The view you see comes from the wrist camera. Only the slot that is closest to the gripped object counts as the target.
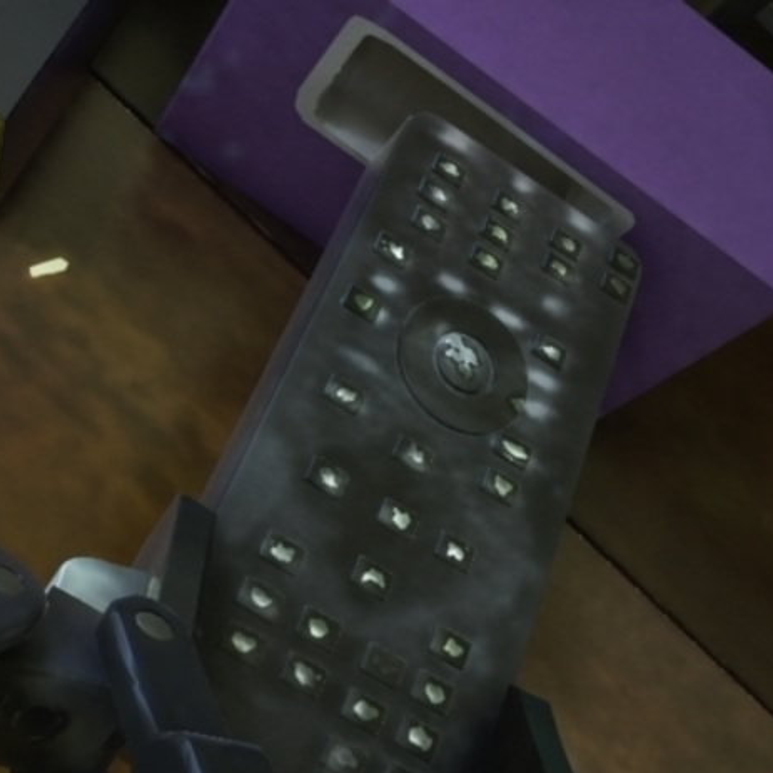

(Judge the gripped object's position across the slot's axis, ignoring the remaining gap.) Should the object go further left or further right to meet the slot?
left

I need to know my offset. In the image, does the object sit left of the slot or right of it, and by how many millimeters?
Right of it, 13 mm

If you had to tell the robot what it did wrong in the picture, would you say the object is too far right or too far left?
I'd say it's too far right.

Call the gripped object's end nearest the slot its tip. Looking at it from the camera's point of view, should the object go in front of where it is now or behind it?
front

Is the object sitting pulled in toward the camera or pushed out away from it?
Pushed out away from the camera, 3 mm.

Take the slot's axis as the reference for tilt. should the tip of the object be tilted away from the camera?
yes
